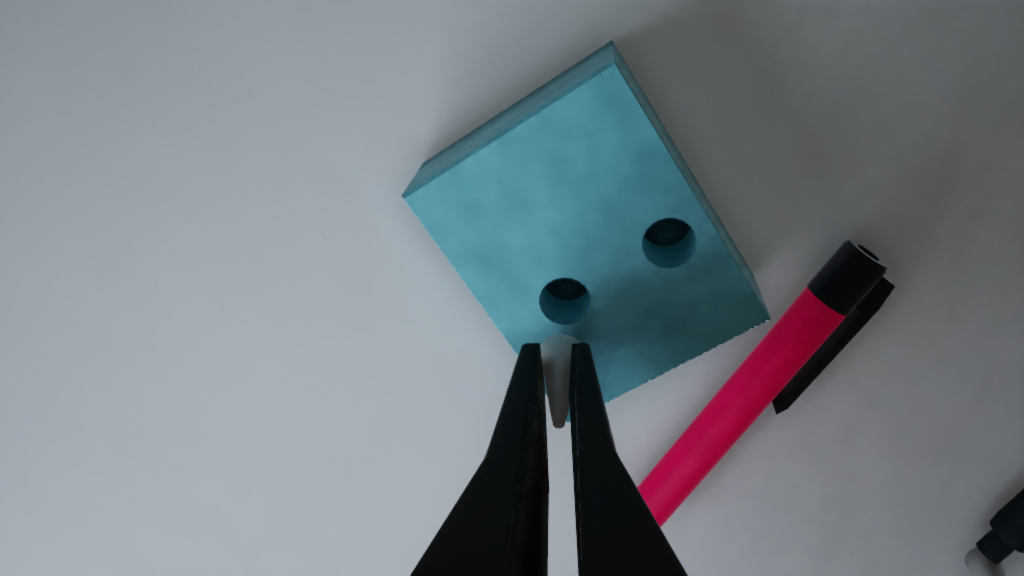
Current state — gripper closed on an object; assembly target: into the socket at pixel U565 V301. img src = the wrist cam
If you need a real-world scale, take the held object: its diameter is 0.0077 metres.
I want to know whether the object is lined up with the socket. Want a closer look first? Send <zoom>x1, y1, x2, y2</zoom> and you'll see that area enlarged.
<zoom>460, 230, 670, 440</zoom>
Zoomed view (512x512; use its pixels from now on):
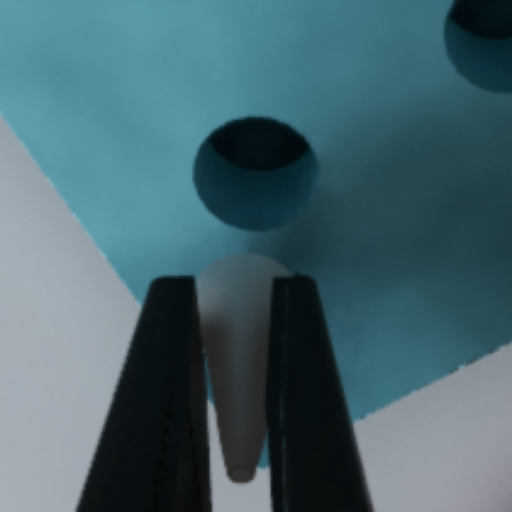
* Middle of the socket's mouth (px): [256, 174]
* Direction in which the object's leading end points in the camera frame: [0.07, -0.63, 0.77]
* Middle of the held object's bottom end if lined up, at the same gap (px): [254, 197]
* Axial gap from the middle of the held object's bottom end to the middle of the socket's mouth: 4.2 mm
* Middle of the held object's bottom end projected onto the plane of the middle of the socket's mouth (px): [248, 265]
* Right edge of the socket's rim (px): [319, 180]
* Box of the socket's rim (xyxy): [193, 117, 318, 230]
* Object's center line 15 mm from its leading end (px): [241, 431]
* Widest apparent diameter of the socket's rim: 126 px
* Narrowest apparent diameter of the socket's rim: 113 px
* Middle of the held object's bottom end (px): [246, 289]
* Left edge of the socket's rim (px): [192, 169]

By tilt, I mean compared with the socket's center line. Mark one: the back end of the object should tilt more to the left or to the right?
left

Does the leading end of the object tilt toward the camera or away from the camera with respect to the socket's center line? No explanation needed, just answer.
Toward

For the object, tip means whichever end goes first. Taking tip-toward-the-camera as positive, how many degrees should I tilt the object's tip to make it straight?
-15 degrees

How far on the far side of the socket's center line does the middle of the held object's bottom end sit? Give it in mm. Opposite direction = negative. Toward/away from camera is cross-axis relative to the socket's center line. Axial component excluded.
8.0
